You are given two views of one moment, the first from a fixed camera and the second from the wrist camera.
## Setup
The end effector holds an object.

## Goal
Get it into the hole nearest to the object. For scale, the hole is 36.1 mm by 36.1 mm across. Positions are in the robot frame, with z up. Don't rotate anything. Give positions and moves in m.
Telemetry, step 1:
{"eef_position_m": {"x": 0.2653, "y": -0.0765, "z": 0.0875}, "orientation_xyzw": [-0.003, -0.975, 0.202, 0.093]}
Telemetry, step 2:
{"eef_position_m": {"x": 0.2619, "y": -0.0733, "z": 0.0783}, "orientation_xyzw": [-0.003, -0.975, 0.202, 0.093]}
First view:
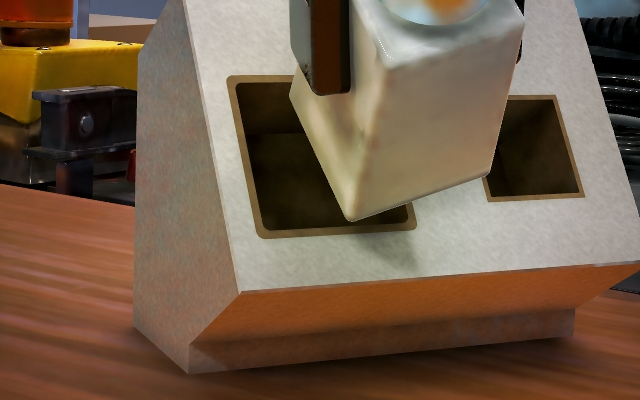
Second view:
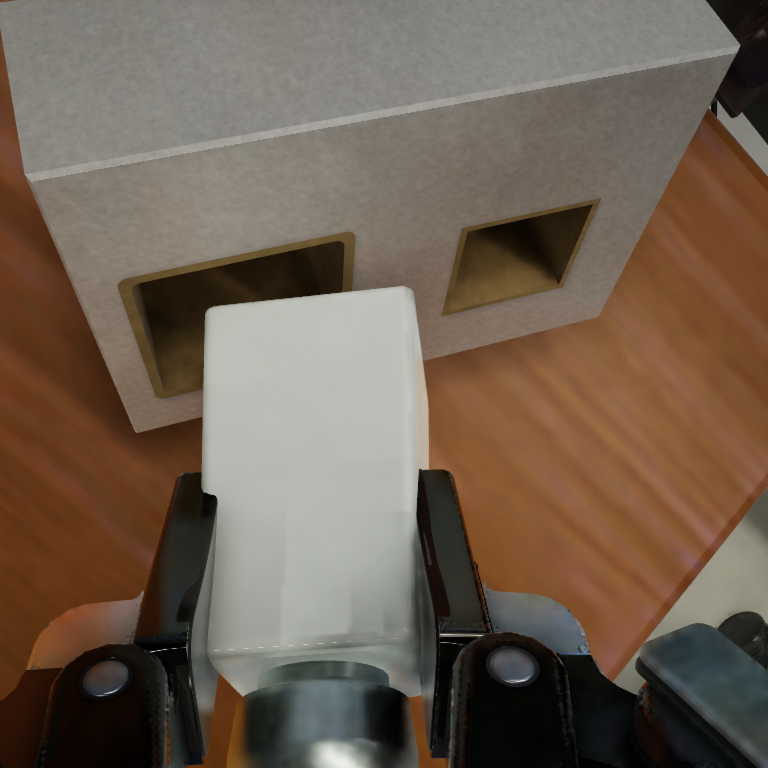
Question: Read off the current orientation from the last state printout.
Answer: [-0.003, -0.975, 0.202, 0.093]

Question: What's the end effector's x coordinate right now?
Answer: 0.2619

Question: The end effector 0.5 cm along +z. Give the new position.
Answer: {"x": 0.2619, "y": -0.0733, "z": 0.0833}
